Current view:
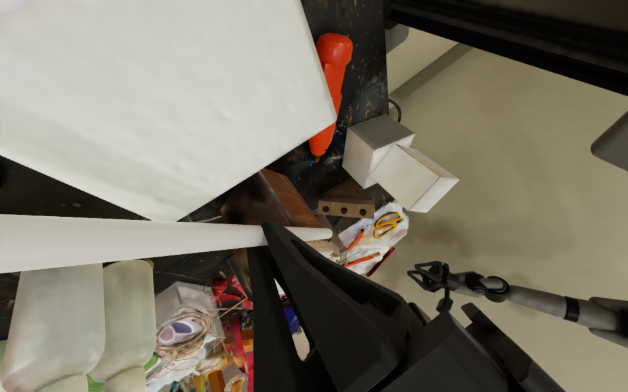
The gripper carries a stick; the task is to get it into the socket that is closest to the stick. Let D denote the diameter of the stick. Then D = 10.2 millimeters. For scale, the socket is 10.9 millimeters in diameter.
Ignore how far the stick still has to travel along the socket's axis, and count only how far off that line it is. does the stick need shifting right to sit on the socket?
yes

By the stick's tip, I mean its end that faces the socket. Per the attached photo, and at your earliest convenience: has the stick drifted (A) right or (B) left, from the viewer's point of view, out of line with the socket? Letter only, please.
B

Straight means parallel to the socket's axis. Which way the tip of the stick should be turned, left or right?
It should be turned to the left.

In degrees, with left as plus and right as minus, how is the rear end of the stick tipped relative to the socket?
+9°

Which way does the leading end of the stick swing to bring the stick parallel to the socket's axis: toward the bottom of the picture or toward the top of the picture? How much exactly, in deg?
14° up

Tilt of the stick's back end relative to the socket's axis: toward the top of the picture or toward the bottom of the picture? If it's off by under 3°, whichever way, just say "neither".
Up

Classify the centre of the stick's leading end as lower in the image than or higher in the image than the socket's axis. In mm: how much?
0.8 mm lower

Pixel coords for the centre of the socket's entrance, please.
(343, 210)

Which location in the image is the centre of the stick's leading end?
(327, 233)

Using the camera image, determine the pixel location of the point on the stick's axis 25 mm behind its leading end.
(320, 233)

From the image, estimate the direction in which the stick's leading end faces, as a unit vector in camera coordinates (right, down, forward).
[0.34, 0.15, 0.93]

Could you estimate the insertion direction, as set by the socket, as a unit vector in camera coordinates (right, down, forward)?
[0.21, -0.10, 0.97]

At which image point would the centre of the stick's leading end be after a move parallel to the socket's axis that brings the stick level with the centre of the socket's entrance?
(340, 211)

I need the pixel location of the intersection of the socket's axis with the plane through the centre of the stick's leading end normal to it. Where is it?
(333, 233)
